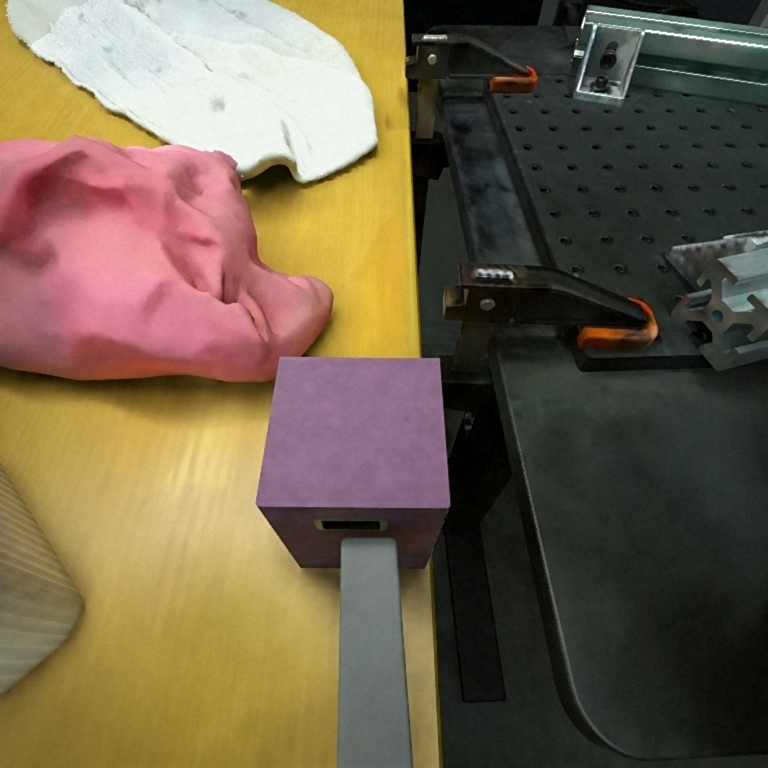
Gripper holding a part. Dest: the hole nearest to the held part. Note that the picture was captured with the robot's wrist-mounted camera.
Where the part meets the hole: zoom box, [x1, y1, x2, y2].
[150, 388, 530, 768]
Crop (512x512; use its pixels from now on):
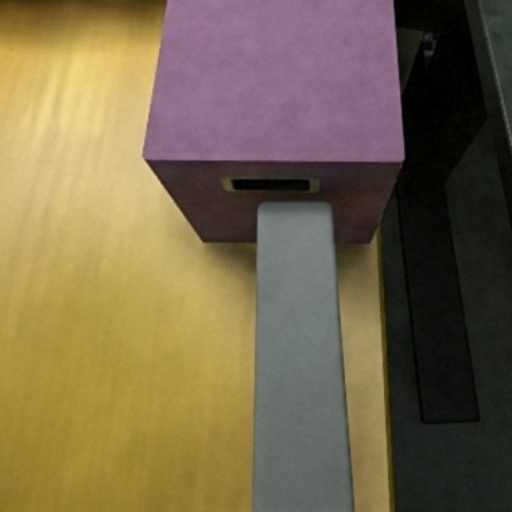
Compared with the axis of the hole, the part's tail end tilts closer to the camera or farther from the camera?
closer
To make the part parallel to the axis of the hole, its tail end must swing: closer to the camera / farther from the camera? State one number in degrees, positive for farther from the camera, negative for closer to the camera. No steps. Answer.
16.3
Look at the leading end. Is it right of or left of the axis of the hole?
right
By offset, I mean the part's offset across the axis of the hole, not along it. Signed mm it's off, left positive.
-5.3 mm
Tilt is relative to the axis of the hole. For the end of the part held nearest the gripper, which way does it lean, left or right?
right
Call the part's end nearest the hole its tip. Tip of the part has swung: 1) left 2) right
1
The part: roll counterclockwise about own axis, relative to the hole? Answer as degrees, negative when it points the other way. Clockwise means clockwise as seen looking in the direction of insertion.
2.6
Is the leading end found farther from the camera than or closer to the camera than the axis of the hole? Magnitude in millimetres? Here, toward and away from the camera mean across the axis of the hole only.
5.1 mm farther
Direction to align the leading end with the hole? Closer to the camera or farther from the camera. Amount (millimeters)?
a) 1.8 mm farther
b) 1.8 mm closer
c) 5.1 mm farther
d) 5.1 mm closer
d
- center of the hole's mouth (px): (270, 184)
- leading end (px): (294, 207)
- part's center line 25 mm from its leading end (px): (297, 326)
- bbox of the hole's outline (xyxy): [229, 178, 310, 190]
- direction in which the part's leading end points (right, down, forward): [-0.05, -0.65, 0.76]
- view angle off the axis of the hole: 74.2°
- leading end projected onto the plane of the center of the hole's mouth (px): (294, 191)
